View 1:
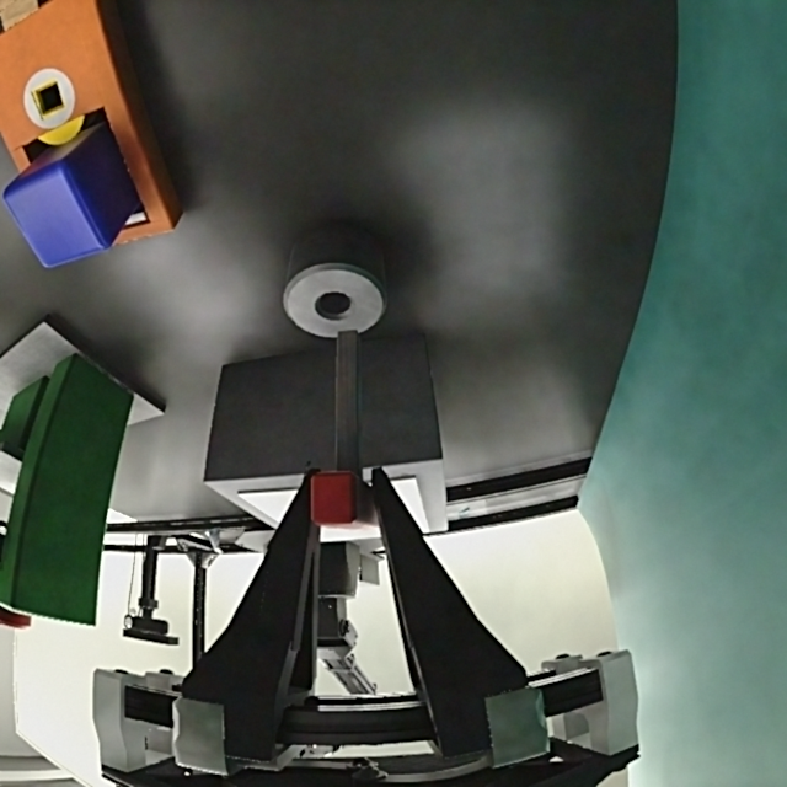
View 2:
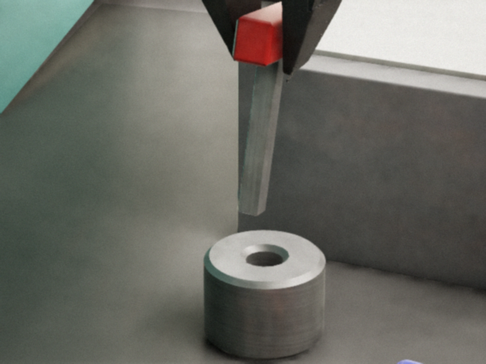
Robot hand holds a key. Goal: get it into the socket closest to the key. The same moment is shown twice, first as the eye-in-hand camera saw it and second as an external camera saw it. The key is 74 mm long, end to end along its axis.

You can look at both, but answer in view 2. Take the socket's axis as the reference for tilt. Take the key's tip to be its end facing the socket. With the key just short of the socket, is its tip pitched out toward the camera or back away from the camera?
Out toward the camera
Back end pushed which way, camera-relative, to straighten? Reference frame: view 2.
Toward the camera.
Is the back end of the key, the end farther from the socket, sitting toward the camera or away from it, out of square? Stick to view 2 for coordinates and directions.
Away from it
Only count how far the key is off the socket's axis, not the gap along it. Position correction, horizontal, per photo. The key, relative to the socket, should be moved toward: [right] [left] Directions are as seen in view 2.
Right
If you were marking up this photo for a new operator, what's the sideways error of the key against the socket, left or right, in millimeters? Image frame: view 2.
Left, 5 mm
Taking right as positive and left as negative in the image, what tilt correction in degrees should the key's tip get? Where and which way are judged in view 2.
7°
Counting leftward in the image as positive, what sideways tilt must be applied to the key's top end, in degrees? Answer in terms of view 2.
7°
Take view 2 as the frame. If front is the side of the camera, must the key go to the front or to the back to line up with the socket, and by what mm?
To the front, 3 mm.
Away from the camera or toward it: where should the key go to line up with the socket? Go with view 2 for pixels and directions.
Toward it
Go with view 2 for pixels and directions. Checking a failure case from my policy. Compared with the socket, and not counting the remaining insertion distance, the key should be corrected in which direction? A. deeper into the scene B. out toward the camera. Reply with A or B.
B
